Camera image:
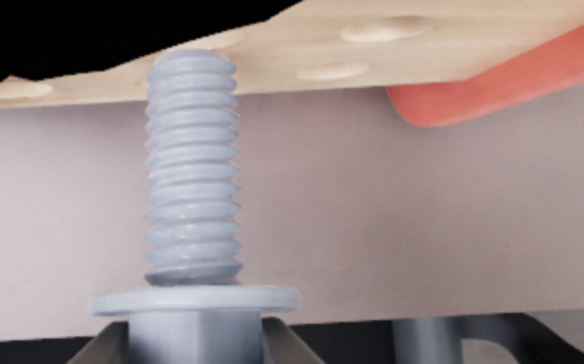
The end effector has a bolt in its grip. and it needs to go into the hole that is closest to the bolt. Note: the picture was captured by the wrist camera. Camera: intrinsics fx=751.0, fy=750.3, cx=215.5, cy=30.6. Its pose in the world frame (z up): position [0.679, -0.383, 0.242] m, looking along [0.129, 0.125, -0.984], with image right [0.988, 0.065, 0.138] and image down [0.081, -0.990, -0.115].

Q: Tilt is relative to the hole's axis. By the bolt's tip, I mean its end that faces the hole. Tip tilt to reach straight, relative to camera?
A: 7.2° toward the camera.
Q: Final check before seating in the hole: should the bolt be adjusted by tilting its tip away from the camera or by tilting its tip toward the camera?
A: It should be adjusted by tilting its tip 7.2° toward the camera.
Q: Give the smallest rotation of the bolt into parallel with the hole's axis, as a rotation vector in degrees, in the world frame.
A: [7, 2, 4]
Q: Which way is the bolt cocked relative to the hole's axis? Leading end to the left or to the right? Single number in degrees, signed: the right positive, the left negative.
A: +3.6
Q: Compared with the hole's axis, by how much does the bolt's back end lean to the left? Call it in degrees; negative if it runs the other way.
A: +3.6
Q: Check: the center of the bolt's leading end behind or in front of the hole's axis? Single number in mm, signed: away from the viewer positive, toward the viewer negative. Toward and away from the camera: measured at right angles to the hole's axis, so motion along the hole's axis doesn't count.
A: +4
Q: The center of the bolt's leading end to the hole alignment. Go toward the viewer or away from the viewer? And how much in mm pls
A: 4 mm toward
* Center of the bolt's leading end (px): [194, 61]
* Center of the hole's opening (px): [193, 39]
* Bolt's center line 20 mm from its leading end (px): [195, 174]
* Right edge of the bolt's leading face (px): [235, 60]
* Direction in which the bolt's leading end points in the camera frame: [-0.03, -0.92, 0.38]
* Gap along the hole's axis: 3 mm
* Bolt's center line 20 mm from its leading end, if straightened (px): [203, 176]
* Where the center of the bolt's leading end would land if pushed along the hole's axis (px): [192, 45]
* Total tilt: 8.1 degrees
